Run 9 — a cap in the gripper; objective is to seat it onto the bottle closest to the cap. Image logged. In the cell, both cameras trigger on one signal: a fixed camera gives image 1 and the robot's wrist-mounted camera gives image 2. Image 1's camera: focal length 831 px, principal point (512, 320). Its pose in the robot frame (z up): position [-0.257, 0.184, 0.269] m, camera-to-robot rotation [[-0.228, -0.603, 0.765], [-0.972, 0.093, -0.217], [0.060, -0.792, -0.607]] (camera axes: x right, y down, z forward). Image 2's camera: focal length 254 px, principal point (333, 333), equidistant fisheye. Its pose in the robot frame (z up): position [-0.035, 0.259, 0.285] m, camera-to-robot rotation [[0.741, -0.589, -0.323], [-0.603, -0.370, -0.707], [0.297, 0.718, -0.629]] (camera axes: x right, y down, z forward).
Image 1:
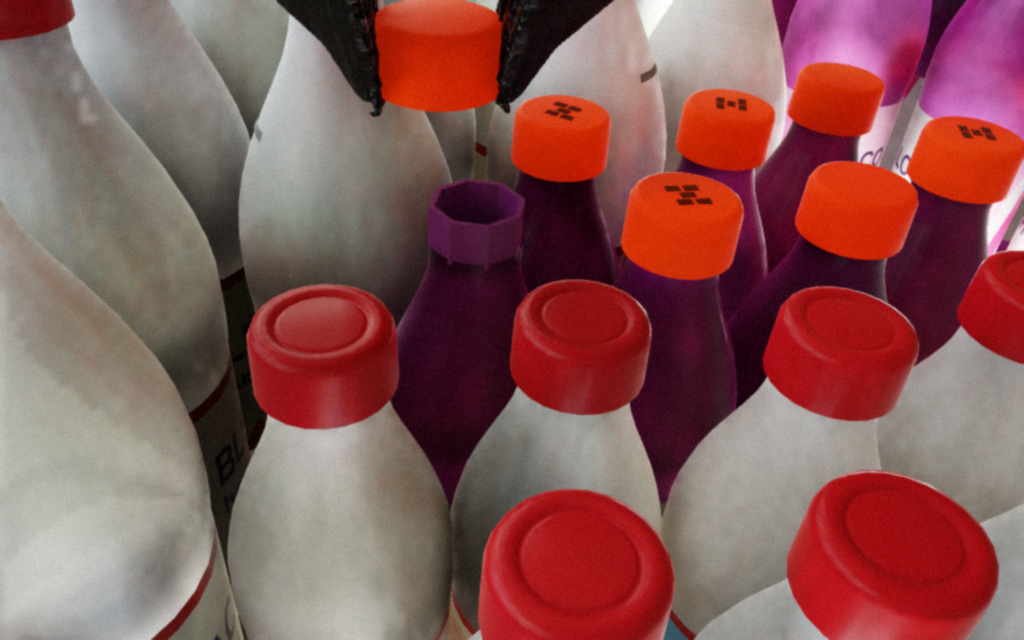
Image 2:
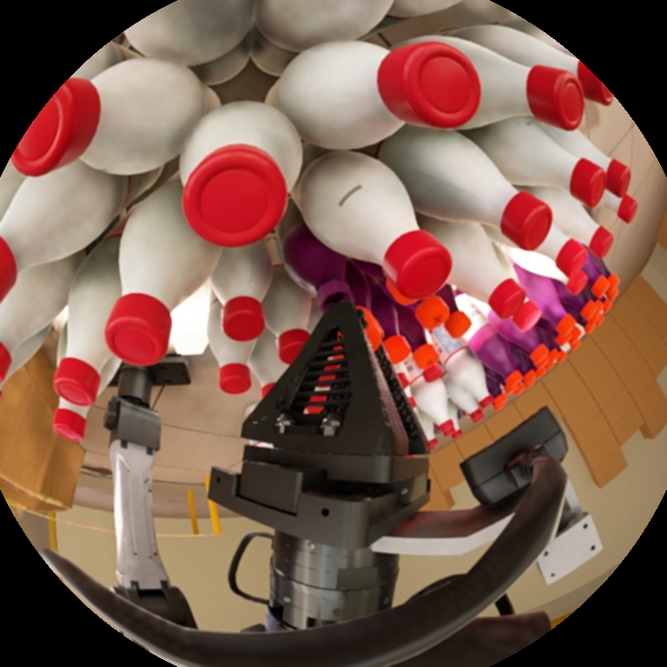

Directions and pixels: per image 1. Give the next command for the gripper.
Move the cap 10.0 mm to the right and 1.4 mm toward the viewer. Then guide it straight on.
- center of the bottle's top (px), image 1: (477, 202)
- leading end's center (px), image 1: (438, 84)
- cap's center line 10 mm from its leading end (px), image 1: (438, 41)
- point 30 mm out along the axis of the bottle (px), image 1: (481, 87)
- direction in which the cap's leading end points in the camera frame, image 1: [-0.05, 0.79, 0.61]
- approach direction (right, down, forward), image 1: [-0.06, 0.79, 0.61]
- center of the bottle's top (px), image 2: (337, 304)
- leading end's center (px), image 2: (348, 326)
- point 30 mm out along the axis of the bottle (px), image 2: (352, 336)
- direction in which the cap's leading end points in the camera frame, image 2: [-0.29, -0.72, 0.64]
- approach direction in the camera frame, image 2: [-0.30, -0.72, 0.63]
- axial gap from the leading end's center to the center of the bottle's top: 29.8 mm
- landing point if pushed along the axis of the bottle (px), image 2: (332, 294)
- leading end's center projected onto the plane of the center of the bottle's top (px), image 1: (437, 197)
